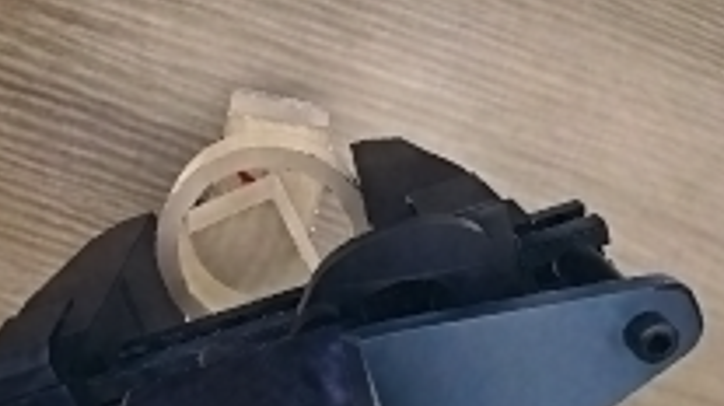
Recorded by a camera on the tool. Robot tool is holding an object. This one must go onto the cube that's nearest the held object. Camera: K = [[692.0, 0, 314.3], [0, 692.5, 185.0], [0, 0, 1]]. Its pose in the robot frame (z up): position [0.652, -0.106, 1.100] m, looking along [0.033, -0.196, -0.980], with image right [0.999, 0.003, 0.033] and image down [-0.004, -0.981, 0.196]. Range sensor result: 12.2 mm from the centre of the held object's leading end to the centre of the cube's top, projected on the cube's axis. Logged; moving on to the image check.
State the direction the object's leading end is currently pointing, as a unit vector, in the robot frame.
[-0.03, 0.08, -1.00]

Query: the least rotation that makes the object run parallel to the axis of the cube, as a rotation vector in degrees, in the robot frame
[-5, -2, 0]

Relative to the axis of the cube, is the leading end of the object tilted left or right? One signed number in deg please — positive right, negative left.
-2

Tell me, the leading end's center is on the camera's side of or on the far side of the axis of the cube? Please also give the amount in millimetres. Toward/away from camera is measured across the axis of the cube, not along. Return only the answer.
15.9 mm to the camera's side

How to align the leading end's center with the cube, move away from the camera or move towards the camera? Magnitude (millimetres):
15.9 mm away

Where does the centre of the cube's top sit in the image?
[243, 275]

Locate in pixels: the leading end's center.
[267, 225]

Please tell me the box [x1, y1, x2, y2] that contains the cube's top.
[156, 193, 327, 353]

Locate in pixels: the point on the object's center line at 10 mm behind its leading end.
[267, 242]

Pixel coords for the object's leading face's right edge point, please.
[364, 240]

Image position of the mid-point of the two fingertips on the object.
[266, 227]

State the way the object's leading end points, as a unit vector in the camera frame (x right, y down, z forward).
[-0.06, -0.28, 0.96]

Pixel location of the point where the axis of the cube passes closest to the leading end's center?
[239, 293]

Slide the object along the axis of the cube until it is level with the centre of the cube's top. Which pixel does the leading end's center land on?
[269, 211]
